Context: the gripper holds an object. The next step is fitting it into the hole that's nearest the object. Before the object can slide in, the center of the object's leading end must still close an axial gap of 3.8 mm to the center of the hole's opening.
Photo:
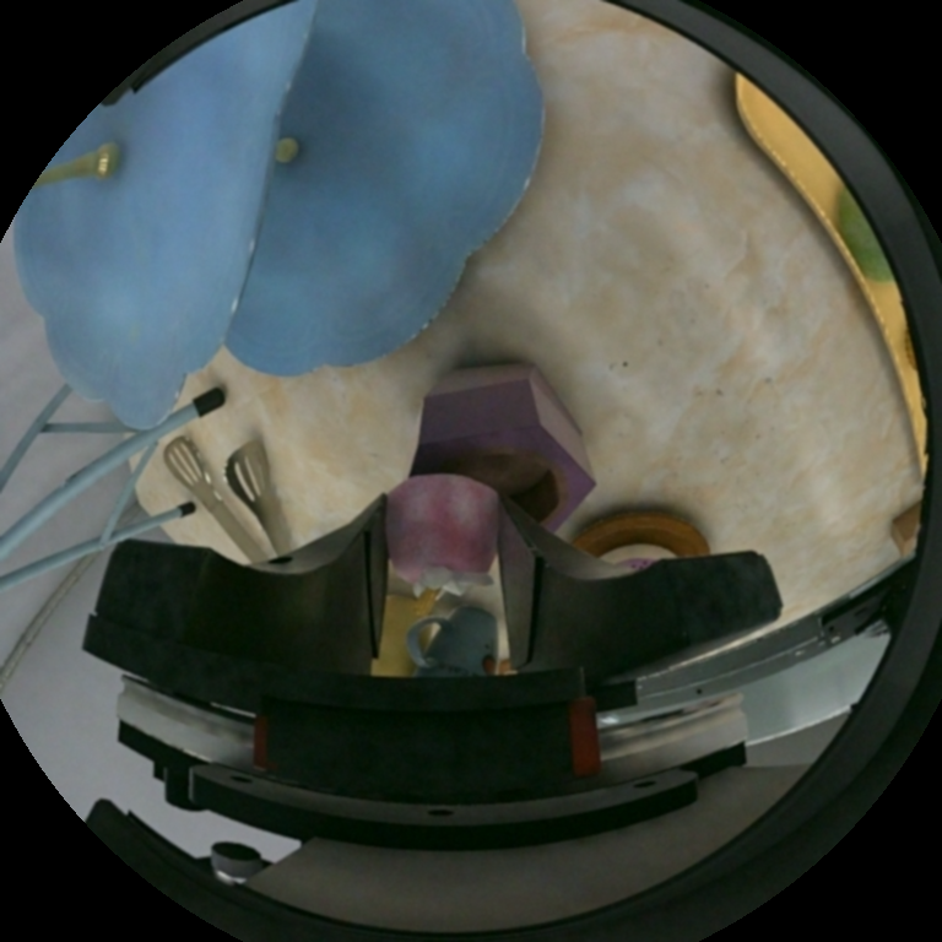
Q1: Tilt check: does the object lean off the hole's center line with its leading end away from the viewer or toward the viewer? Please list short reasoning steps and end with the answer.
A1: Leading end at (442, 507)
30 mm back along its center line: (441, 570)
If it were straight, that would be at (440, 567)
The difference has a component of 3.5 px away from the viewer
At about 1.12 px/mm, that's 3.5 / 1.12 = 3.1 mm
Its tail end leans asin(3.1 / 30) = 6° that way, so its leading end points toward the viewer
Final answer: Toward
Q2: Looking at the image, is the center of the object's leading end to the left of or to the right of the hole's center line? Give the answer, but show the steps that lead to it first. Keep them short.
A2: Leading end at (442, 507), hole at (495, 501)
Gap along the axis ≈ 3.8 mm
Pushed straight in, it lands at (443, 500)
Its miss has a component of 52.2 px to the left
Scale that way ≈ 2.21 px/mm
Offset = 52.2 / 2.21 = 23.6 mm
Final answer: Left
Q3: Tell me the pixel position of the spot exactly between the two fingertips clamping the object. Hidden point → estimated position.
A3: (442, 490)
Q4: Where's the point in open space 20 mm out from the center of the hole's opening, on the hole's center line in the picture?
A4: (498, 538)
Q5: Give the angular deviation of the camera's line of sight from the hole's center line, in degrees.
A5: 53°
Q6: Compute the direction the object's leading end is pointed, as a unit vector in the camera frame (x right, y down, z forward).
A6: [-0.02, -0.80, 0.59]
